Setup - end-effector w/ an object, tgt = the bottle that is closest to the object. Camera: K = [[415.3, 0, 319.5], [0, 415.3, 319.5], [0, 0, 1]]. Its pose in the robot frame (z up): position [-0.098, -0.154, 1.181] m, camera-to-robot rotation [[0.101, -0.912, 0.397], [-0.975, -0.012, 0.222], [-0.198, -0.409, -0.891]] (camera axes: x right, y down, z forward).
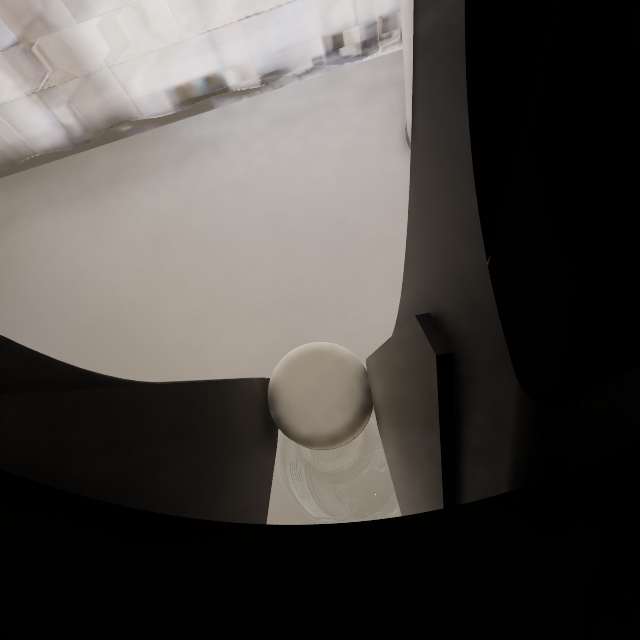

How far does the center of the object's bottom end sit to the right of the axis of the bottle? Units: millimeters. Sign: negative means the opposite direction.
5.4
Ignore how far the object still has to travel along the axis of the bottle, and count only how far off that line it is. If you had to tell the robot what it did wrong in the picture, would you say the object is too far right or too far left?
I'd say it's too far right.
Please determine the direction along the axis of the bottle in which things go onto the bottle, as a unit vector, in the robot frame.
[0.00, 0.00, -1.00]
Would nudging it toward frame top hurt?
Yes
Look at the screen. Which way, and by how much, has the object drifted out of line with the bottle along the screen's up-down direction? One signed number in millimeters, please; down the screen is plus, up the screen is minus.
-4.1 mm
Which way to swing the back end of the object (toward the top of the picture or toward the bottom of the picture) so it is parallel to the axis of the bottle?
up
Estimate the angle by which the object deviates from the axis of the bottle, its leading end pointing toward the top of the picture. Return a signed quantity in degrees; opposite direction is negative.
6
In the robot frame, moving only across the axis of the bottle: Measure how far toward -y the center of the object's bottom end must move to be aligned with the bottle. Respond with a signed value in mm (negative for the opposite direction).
-5.0
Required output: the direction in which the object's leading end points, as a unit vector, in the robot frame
[0.09, 0.07, -0.99]
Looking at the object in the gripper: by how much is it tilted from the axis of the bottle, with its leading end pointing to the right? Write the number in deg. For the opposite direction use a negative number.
-4
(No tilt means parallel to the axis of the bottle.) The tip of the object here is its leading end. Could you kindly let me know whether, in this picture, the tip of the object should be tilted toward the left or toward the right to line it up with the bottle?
The tip should be tilted toward the right.
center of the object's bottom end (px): (323, 398)
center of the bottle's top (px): (327, 433)
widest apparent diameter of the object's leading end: 101 px
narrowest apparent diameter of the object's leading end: 98 px
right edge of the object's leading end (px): (373, 396)
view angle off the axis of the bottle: 14°
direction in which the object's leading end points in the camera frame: [0.13, 0.32, 0.94]
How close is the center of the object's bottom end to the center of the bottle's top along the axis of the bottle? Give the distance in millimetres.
Hard to tell from nearly end-on: probably 29 to 45 mm. A look from the side would settle it.
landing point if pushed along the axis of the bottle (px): (342, 421)
